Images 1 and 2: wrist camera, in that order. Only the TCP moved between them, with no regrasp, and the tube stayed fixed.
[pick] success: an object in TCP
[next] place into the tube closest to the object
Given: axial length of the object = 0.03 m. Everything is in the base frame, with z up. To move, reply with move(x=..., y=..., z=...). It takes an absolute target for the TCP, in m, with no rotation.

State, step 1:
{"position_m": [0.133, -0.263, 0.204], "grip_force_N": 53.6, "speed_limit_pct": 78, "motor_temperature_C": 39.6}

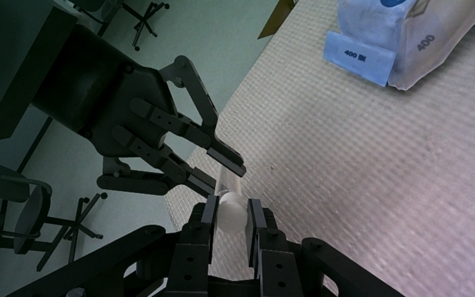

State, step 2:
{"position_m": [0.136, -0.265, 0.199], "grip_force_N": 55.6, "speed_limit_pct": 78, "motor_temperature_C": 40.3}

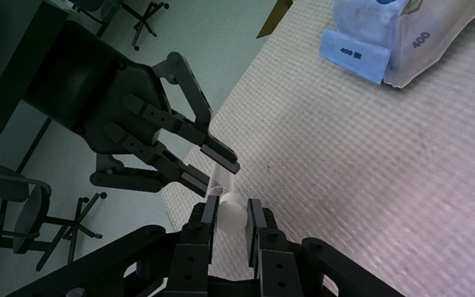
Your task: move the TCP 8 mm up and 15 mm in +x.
move(x=0.151, y=-0.265, z=0.207)
